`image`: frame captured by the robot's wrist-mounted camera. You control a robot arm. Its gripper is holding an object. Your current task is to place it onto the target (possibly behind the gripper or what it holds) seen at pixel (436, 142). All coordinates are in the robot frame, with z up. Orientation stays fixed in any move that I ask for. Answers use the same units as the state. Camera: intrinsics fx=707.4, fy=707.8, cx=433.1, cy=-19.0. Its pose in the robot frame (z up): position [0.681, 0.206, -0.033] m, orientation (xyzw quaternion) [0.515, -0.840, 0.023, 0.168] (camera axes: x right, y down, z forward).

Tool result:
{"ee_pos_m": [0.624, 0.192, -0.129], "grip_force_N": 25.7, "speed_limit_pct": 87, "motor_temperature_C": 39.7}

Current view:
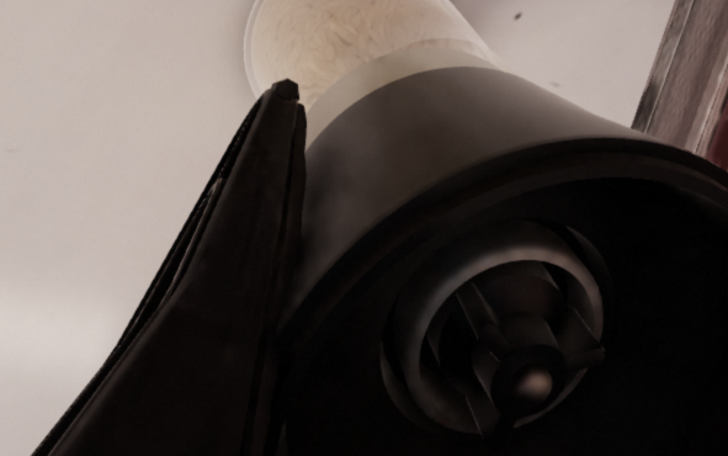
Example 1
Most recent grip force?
25.7 N
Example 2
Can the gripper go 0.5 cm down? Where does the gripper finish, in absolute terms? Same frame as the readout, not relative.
[0.624, 0.192, -0.134]
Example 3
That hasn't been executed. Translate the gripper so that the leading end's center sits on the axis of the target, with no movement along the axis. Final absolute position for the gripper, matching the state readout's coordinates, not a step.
[0.623, 0.185, -0.129]
